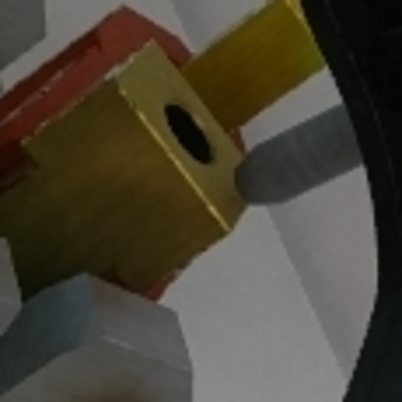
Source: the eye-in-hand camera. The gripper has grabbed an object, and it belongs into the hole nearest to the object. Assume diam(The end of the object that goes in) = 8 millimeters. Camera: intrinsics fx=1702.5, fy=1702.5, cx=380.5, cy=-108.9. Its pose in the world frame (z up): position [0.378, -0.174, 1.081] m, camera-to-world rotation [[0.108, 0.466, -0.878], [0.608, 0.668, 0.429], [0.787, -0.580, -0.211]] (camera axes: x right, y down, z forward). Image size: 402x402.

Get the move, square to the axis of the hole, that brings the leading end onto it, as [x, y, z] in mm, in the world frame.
[-5.5, -7.6, 0.0]

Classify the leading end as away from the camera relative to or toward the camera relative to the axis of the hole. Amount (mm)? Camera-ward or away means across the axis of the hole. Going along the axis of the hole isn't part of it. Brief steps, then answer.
Leading end at (242, 187), hole at (190, 132)
Gap along the axis ≈ 1.9 mm
Pushed straight in, it lands at (230, 195)
Its miss has a component of 2.8 px toward the camera
Scale that way ≈ 3.03 px/mm
Offset = 2.8 / 3.03 = 0.9 mm
So: Toward, 0.9 mm

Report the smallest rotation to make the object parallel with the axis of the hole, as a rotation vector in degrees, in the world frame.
[7, -5, 0]

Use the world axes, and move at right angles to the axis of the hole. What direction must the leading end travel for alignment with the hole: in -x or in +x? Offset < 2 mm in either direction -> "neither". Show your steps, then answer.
Move down in the image ≈ -9.3 mm, along [0.50, 0.86, 0.00]
Move away from the camera ≈ 0.9 mm, along [-0.86, 0.50, 0.00]
x: -9.3 × 0.5 + 0.9 × -0.86 = -5.4 mm
So: -x

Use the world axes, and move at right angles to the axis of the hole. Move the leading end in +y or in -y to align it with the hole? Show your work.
Move down in the image ≈ -9.3 mm, along [0.50, 0.86, 0.00]
Move away from the camera ≈ 0.9 mm, along [-0.86, 0.50, 0.00]
y: -9.3 × 0.86 + 0.9 × 0.5 = -7.5 mm
So: -y
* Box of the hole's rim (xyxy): [167, 103, 213, 162]
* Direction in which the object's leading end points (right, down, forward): [-0.86, 0.45, 0.23]
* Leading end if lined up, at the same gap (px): (202, 124)
